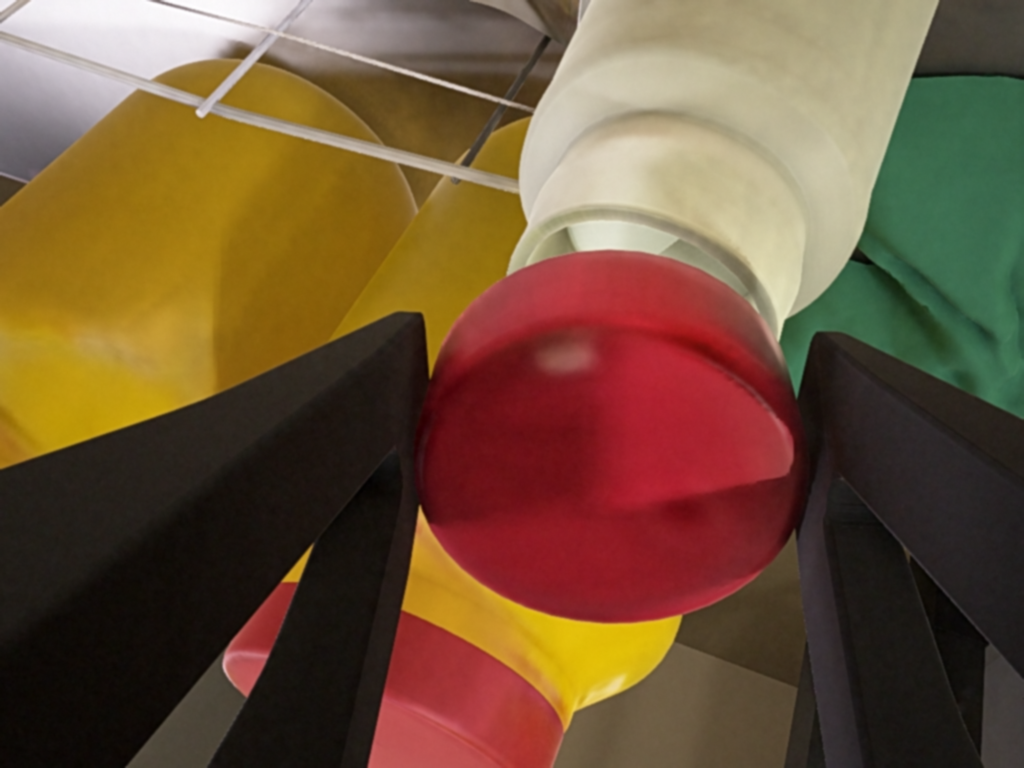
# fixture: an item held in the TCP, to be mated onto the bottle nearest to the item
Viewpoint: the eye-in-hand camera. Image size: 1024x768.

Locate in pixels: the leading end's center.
(606, 411)
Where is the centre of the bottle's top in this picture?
(633, 322)
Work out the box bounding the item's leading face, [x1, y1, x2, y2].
[431, 248, 790, 540]
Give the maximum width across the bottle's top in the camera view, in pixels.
284
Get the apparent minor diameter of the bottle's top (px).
193
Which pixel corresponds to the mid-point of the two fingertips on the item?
(611, 375)
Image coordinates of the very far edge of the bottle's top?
(602, 401)
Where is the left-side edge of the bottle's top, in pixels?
(502, 272)
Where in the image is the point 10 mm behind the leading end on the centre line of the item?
(606, 470)
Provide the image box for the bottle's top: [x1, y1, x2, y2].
[502, 206, 779, 415]
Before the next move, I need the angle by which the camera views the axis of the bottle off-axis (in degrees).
47
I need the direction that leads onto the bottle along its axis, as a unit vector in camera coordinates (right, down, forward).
[0.36, -0.73, 0.58]
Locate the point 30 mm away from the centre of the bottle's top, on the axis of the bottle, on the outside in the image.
(548, 535)
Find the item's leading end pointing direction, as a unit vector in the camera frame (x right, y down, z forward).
[0.10, -0.55, 0.83]
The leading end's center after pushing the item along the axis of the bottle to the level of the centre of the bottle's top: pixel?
(640, 325)
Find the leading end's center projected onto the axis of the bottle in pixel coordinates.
(599, 408)
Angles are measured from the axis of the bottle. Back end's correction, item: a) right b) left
b
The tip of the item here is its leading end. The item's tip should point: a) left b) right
b
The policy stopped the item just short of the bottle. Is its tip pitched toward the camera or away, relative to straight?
Its tip is pitched away from the camera.
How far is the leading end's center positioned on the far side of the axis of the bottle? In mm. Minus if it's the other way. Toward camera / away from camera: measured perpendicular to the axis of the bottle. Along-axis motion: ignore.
0.0
